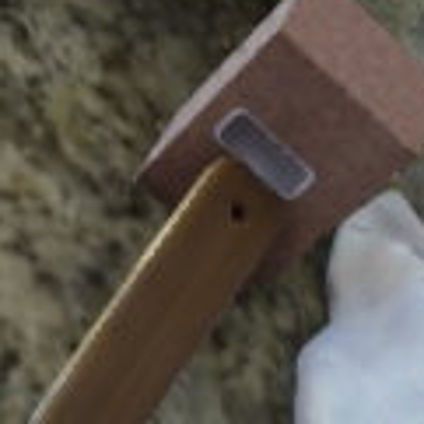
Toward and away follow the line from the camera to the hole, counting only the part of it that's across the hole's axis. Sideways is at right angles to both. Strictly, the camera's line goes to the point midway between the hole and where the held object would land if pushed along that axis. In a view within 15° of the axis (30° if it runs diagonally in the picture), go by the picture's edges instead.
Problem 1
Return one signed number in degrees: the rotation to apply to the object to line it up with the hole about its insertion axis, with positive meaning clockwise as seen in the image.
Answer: -8

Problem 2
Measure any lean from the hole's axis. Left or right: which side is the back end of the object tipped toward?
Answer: Left

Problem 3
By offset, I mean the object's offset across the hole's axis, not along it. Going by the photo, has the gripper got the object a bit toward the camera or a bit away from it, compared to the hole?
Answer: A bit away from the camera, 9.6 mm.

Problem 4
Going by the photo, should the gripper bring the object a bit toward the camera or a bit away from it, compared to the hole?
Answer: A bit toward the camera, 9.6 mm.

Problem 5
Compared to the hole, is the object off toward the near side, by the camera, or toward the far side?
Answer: Toward the far side, 9.6 mm.
